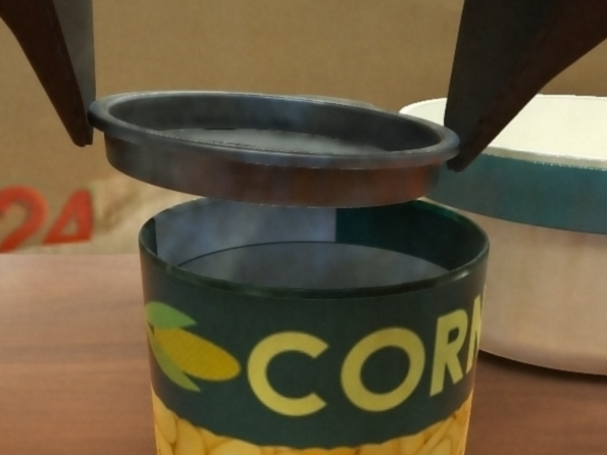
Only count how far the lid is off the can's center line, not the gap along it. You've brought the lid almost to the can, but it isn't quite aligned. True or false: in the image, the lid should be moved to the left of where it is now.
False
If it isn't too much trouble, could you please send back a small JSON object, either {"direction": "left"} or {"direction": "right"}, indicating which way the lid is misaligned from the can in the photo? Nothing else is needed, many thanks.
{"direction": "left"}
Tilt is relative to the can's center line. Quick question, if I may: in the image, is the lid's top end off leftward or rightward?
It is off 4° rightward.
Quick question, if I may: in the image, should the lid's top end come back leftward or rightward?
It should come back 4° leftward.
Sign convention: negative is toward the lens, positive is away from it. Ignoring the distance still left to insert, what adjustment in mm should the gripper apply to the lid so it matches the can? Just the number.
-5
